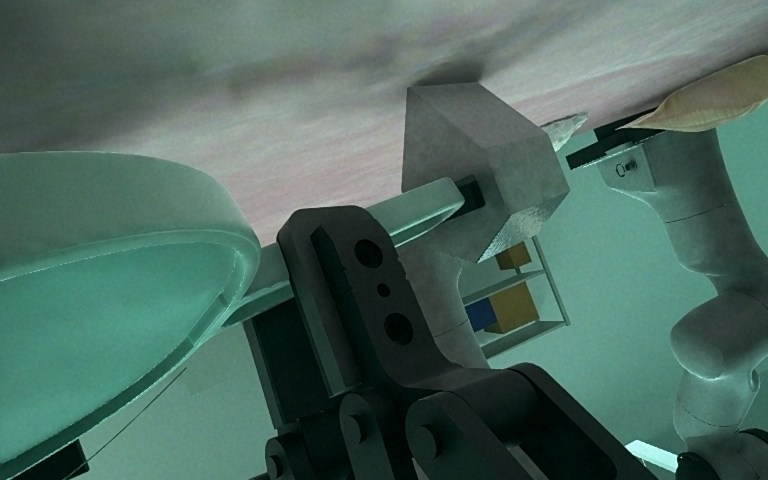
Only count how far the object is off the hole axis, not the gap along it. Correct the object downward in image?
Yes
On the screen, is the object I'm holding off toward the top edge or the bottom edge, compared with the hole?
top
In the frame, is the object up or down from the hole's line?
It's up from the line in the frame.
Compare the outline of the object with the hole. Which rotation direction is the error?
Counterclockwise
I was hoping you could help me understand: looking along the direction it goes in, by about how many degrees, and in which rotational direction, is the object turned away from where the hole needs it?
13.4° counterclockwise
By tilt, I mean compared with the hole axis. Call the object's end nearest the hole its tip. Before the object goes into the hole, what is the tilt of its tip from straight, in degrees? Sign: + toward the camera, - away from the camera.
+2.0°
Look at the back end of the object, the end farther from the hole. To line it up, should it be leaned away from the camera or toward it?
Toward it
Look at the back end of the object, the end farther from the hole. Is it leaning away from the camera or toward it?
Away
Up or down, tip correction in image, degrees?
Down 3.7°
